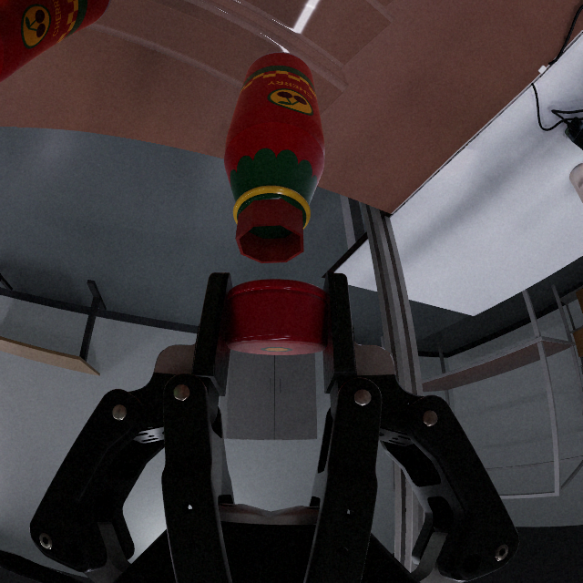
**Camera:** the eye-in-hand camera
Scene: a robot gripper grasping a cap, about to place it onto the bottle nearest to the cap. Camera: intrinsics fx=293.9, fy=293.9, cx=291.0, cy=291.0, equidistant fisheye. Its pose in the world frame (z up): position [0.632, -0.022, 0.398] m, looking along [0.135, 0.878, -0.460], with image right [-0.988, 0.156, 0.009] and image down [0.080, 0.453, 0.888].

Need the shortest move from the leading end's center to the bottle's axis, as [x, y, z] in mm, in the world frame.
[5.0, 7.4, 0.0]
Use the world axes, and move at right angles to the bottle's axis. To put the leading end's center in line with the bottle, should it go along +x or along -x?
+x
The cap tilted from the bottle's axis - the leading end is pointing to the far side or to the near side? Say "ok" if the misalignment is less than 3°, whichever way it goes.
near side
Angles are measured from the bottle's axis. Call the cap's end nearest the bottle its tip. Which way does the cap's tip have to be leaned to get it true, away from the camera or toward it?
Away
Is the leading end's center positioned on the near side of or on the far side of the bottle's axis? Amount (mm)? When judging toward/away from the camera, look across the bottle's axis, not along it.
8.4 mm to the near side
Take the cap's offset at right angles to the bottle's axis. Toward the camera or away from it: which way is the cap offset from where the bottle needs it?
Toward
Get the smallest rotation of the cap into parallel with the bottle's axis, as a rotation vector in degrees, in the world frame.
[8, -2, 0]
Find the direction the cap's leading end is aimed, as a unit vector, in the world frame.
[-0.03, -0.13, -0.99]
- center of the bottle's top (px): [270, 245]
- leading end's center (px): [277, 296]
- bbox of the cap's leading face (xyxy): [226, 277, 328, 310]
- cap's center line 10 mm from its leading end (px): [277, 324]
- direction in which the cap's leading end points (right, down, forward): [0.00, -0.94, 0.33]
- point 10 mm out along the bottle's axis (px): [269, 264]
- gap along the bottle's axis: 28.7 mm
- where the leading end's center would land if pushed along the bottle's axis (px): [278, 233]
